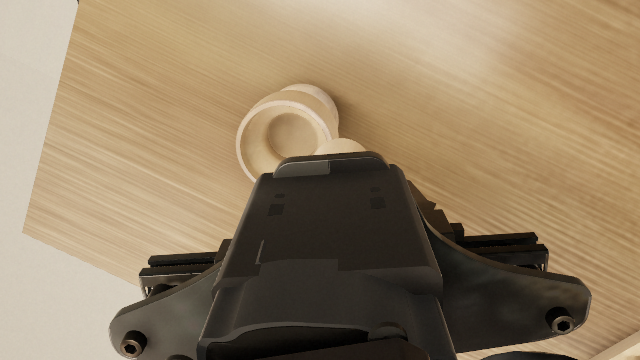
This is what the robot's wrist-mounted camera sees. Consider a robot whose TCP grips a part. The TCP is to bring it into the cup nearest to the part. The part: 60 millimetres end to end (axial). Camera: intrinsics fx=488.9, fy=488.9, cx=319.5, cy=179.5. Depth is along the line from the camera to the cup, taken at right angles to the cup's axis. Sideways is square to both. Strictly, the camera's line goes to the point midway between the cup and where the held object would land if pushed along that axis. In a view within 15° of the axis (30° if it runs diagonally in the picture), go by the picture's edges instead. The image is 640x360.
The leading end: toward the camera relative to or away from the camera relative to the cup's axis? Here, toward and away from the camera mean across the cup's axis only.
toward
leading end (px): (341, 166)
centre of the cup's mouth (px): (283, 149)
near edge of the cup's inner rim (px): (300, 109)
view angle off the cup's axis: 21°
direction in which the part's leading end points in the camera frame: [0.05, -0.37, 0.93]
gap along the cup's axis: 2.60 cm
